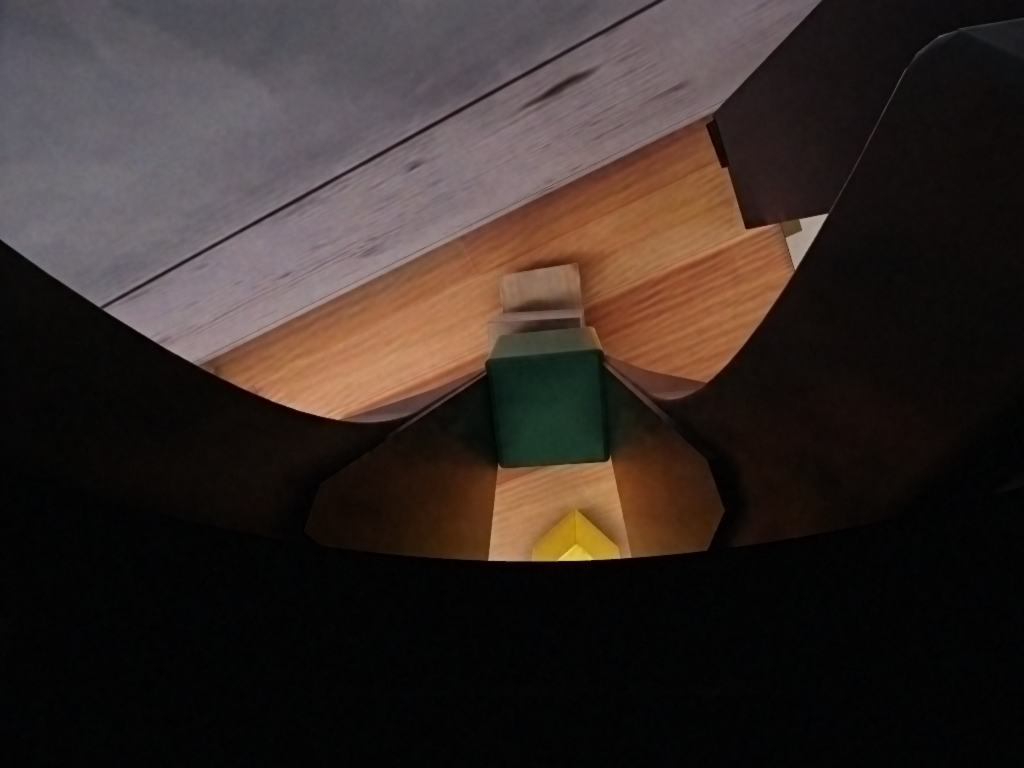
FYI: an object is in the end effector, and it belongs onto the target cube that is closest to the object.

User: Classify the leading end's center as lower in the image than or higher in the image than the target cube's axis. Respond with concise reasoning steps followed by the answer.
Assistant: Leading end at (549, 377), target cube at (535, 368)
Gap along the axis ≈ 3.9 mm
Pushed straight on, it lands at (550, 375)
Its miss has a component of 6.4 px down in the image
Scale that way ≈ 3.18 px/mm
Offset = 6.4 / 3.18 = 2.0 mm
=> lower
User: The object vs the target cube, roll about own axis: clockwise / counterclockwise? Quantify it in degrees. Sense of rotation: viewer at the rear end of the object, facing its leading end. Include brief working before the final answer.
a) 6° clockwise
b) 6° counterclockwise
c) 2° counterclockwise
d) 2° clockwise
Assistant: Across its leading end, its midline runs from (502, 381) to (597, 373)
Matched to the target cube, that would run from (502, 380) to (598, 375)
So it's rolled about 2° counterclockwise
=> c
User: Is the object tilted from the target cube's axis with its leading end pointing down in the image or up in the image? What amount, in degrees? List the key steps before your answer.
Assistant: Leading end at (549, 377)
20 mm back along its center line: (549, 401)
If it were straight, that would be at (547, 395)
The difference has a component of 6.4 px down in the image
At about 3.71 px/mm, that's 6.4 / 3.71 = 1.7 mm
Its rear end leans asin(1.7 / 20) = 5° that way, so its leading end points up in the image
=> up, 5°
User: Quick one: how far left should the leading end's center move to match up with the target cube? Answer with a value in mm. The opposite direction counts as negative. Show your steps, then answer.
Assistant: Leading end at (549, 377), target cube at (535, 368)
Gap along the axis ≈ 3.9 mm
Pushed straight on, it lands at (550, 375)
Its miss has a component of 15.1 px right
Scale that way ≈ 3.25 px/mm
Offset = 15.1 / 3.25 = 4.6 mm
=> 4.6
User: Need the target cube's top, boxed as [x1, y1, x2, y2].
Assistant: [485, 316, 583, 416]
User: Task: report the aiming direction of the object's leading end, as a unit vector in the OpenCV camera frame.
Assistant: [0.08, -0.32, 0.94]
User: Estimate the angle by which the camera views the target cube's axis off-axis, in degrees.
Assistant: 13°
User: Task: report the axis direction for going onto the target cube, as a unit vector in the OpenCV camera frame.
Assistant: [0.11, -0.24, 0.96]
